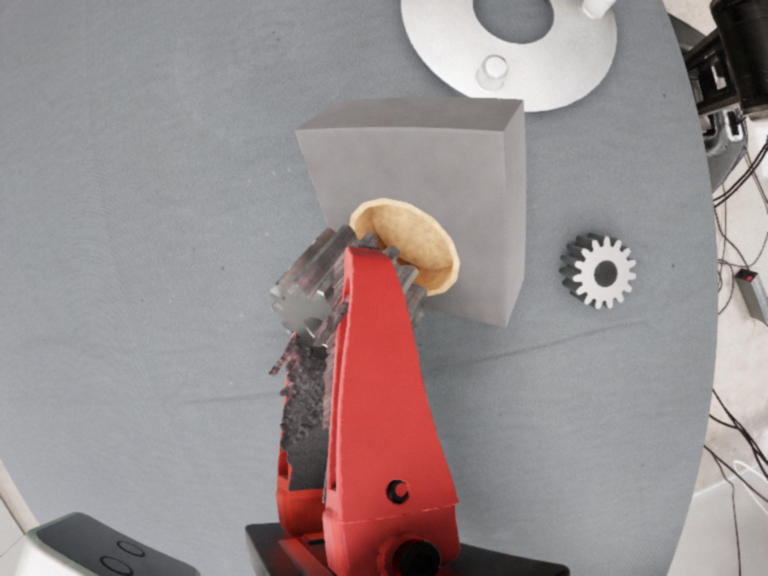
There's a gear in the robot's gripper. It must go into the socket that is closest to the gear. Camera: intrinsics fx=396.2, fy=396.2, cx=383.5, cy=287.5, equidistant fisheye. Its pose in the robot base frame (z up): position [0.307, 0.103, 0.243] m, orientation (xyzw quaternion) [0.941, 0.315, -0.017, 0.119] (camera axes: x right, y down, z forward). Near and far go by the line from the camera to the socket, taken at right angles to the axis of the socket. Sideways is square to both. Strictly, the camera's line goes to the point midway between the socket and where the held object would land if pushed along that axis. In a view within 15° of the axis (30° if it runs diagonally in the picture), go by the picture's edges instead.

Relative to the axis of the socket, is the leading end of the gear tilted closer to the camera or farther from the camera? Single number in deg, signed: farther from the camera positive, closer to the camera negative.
-1.9

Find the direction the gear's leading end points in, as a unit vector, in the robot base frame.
[0.01, 0.69, -0.73]

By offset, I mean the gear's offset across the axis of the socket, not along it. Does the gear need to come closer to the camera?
No.

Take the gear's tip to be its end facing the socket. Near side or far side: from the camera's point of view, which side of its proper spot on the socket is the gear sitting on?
Near side

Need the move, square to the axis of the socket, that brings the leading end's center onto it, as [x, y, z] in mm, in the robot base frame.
[4.0, -10.6, -9.3]
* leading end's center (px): (369, 276)
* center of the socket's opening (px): (401, 251)
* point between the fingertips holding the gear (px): (338, 288)
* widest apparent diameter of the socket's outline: 110 px
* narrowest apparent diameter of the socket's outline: 72 px
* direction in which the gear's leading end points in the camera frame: [0.49, -0.68, 0.54]
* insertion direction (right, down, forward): [0.47, -0.67, 0.57]

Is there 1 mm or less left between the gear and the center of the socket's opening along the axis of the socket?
no
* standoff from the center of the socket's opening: 29 mm
